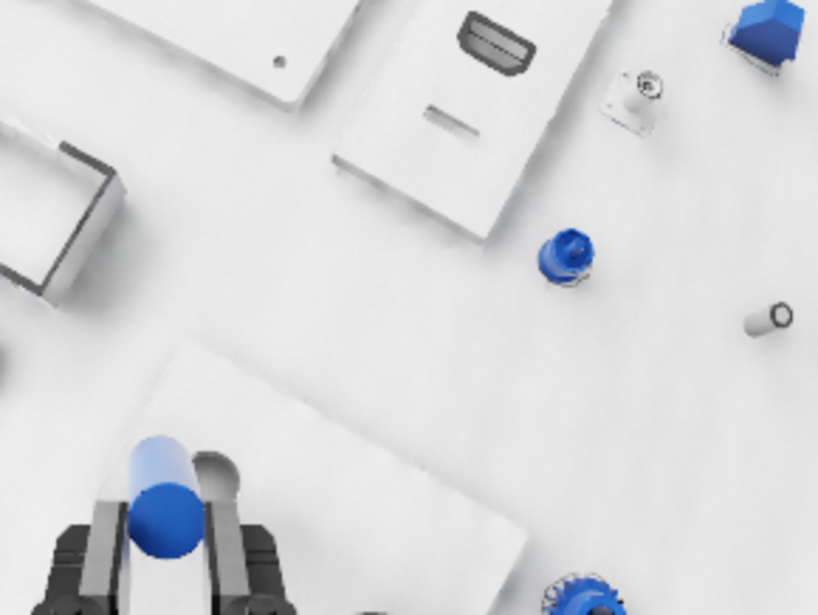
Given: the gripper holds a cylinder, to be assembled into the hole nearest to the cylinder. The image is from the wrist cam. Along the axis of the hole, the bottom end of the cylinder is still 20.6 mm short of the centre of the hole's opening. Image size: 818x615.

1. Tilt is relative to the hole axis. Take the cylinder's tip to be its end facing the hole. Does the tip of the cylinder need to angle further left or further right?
Further right
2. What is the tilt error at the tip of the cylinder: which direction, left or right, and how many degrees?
Left, 8°
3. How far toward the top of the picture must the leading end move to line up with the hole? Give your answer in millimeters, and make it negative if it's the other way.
-3.5
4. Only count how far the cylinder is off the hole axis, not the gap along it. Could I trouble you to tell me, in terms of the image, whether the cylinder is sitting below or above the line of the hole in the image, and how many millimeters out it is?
Above, 3.5 mm
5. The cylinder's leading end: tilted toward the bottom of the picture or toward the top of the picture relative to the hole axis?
Up
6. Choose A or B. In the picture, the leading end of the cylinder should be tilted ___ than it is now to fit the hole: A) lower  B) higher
A
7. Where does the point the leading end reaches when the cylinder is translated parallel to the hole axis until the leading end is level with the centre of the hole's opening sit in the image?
(168,469)
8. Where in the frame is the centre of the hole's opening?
(208,482)
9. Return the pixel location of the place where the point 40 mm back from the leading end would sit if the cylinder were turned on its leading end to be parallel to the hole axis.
(137,462)
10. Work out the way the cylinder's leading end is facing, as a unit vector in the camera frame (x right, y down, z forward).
[-0.15, -0.16, 0.97]
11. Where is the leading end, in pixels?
(159,467)
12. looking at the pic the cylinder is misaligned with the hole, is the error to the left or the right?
to the left
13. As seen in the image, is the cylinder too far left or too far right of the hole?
Too far left
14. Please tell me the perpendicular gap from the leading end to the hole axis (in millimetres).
11.1 mm
